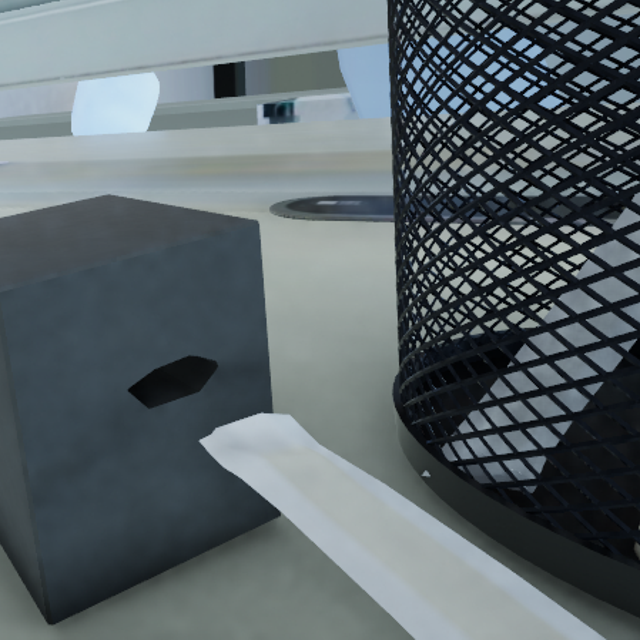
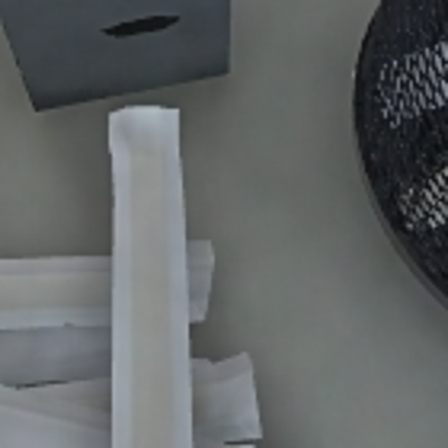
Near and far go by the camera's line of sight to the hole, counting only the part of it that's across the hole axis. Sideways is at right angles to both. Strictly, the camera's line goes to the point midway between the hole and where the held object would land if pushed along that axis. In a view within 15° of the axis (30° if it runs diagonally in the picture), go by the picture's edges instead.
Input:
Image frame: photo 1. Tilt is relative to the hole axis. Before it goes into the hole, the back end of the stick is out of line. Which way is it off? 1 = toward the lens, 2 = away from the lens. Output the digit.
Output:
1

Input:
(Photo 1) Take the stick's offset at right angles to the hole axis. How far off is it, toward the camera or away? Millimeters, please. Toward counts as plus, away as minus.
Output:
+2 mm

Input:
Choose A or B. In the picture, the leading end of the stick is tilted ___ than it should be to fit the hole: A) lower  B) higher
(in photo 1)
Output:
B
